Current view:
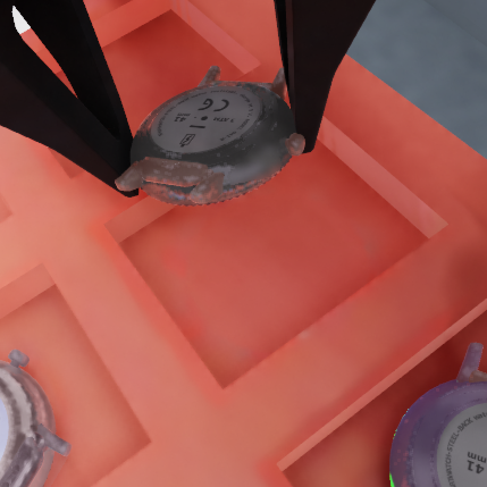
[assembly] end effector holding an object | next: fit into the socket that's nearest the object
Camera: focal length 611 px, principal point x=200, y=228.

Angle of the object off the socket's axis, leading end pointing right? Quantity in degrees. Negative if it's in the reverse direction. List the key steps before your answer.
Leading end at x=215, y=153
10 mm back along its center line: x=205, y=121
If it were straight, that would be at x=211, y=127
The difference has a component of 5.1 px left
At about 4.12 px/mm, that's 5.1 / 4.12 = 1.2 mm
Its top leans asin(1.2 / 10) = 7° that way, so its leading end points right
Final answer: 7

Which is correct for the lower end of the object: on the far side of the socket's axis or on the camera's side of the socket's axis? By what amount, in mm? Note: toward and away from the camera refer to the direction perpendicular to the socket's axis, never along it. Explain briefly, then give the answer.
Leading end at x=215, y=153, socket at x=268, y=224
Gap along the axis ≈ 10.3 mm
Pushed straight in, it lands at x=219, y=177
Its miss has a component of 52.0 px away from the camera
Scale that way ≈ 3.14 px/mm
Offset = 52.0 / 3.14 = 16.6 mm
Final answer: far side, 16.6 mm

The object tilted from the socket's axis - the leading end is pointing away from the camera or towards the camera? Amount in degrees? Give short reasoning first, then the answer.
Leading end at x=215, y=153
10 mm back along its center line: x=205, y=121
If it were straight, that would be at x=211, y=127
The difference has a component of 7.8 px away from the camera
At about 3.09 px/mm, that's 7.8 / 3.09 = 2.5 mm
Its top leans asin(2.5 / 10) = 14° that way, so its leading end points towards the camera
Final answer: towards, 14 degrees
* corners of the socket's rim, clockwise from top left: x=100, y=224, x=302, y=98, x=451, y=224, x=223, y=391
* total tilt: 16 degrees
